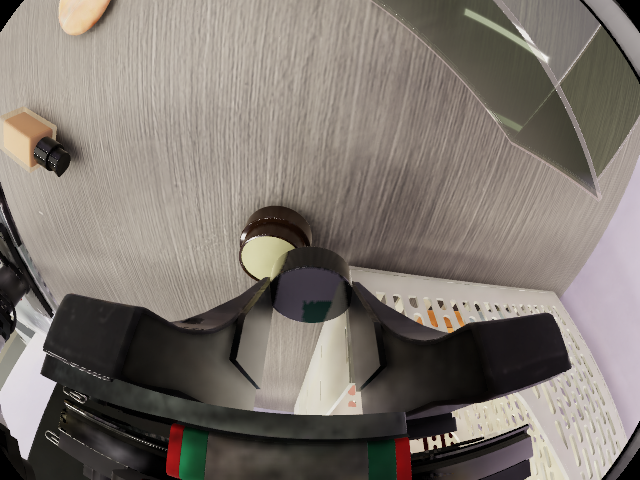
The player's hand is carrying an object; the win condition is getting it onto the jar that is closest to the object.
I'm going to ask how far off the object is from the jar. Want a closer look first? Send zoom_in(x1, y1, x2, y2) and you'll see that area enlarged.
zoom_in(190, 110, 430, 350)
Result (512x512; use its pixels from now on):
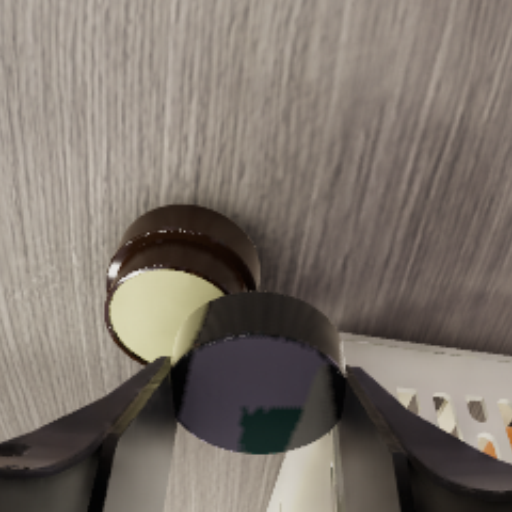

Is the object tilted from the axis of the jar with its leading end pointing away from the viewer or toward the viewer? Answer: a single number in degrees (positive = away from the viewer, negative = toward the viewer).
-1
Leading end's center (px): (258, 357)
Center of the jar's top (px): (172, 325)
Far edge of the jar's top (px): (168, 374)
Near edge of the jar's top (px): (178, 266)
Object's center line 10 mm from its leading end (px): (257, 385)
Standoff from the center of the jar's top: 8.6 mm
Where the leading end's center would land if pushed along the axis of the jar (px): (260, 336)
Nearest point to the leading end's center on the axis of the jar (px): (167, 345)
